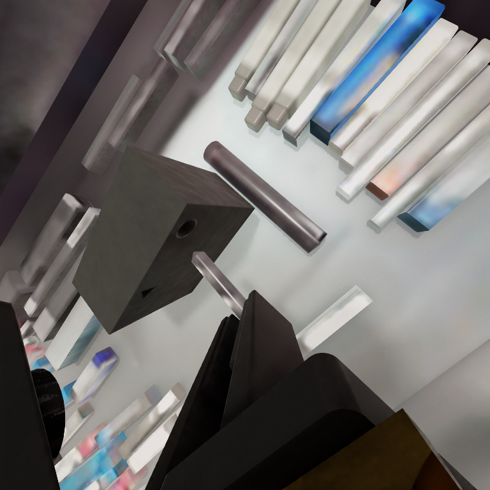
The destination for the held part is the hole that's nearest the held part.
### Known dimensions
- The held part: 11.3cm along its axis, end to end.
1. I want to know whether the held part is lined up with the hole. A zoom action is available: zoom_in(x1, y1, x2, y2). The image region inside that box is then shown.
zoom_in(140, 190, 240, 290)
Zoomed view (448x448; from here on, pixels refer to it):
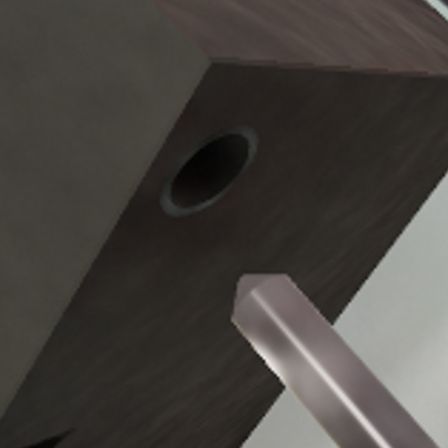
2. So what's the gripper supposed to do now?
Swing the held part's back end 2° to the right, pivoting on its leading end. Move the held part 5.8 mm to the right and 1.9 mm toward the viewer. Then slide it straight in.
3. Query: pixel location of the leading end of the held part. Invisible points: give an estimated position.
(242, 278)
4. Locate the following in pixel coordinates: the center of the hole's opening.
(210, 171)
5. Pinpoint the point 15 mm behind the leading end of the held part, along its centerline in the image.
(325, 374)
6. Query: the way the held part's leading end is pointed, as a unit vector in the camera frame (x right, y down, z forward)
[-0.67, -0.70, 0.24]
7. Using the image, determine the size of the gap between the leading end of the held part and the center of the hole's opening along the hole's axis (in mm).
11.6
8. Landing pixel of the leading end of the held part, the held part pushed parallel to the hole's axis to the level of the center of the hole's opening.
(178, 210)
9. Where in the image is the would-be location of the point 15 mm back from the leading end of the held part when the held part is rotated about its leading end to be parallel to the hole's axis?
(329, 370)
